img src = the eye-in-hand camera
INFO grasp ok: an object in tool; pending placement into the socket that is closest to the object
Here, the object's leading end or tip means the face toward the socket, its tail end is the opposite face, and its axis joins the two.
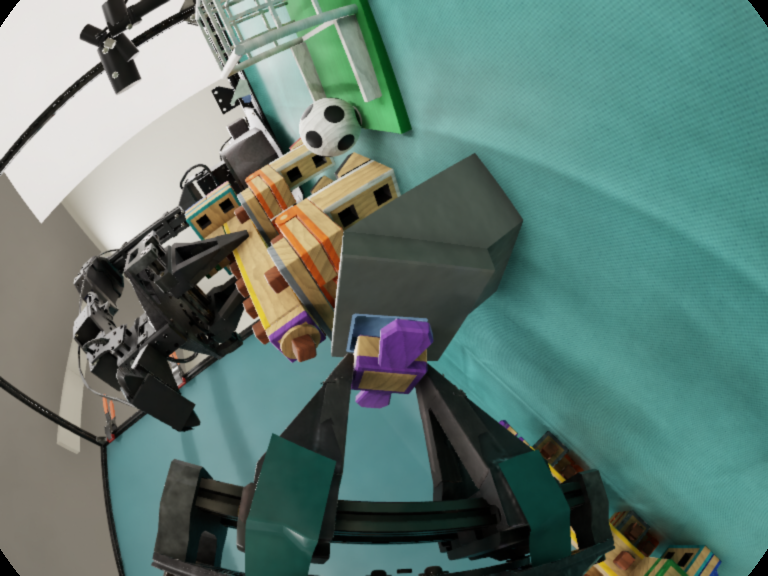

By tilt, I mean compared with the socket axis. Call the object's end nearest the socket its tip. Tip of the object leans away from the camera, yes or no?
No
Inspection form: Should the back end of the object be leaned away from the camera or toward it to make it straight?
The back end should be leaned 3° toward the camera.
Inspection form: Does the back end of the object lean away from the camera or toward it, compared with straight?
The back end leans 3° away from the camera.
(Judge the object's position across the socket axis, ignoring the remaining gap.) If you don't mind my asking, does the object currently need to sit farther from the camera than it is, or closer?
farther
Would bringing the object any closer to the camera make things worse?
Yes
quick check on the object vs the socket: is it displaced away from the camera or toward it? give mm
toward the camera, 6 mm
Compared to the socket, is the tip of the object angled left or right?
Right.
